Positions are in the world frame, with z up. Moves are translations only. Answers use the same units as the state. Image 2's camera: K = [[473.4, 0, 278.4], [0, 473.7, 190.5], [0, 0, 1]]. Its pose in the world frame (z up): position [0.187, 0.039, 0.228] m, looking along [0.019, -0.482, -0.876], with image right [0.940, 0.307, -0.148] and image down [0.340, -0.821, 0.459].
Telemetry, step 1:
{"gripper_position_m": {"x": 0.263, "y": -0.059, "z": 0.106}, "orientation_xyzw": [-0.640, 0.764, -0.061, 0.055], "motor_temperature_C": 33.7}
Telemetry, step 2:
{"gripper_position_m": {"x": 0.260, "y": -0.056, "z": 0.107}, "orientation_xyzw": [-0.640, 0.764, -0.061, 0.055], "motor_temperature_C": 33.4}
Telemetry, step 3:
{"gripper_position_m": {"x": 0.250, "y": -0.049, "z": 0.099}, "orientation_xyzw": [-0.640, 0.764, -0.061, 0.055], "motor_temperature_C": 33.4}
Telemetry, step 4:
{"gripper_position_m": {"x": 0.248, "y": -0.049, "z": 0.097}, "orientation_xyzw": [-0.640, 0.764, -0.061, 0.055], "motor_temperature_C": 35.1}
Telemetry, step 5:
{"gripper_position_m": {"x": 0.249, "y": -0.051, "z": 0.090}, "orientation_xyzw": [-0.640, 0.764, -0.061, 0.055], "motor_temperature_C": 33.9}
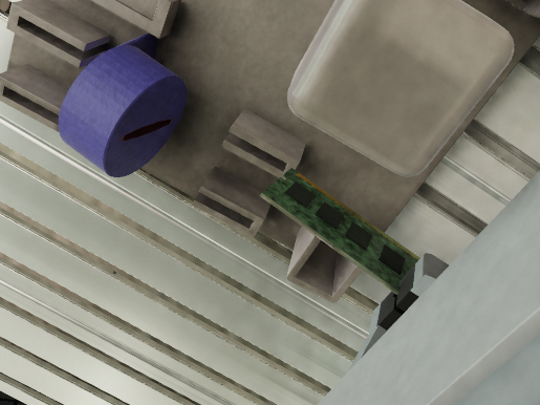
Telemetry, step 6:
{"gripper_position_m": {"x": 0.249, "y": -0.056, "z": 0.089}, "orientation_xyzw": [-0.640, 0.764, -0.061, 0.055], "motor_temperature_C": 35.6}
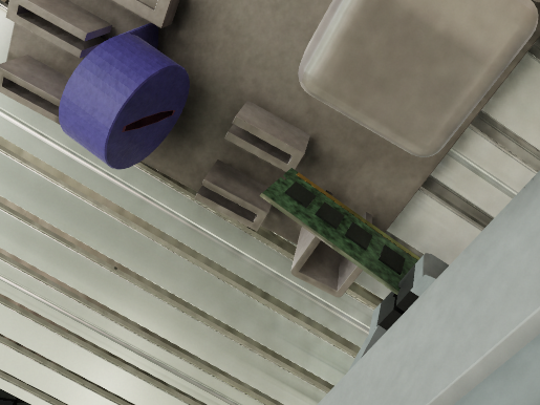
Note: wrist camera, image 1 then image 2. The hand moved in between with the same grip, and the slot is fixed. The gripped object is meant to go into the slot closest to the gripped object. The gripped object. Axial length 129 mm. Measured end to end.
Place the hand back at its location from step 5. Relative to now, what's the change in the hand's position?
{"x": 0.000, "y": 0.005, "z": 0.001}

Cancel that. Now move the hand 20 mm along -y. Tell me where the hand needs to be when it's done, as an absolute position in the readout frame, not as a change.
{"x": 0.249, "y": -0.076, "z": 0.089}
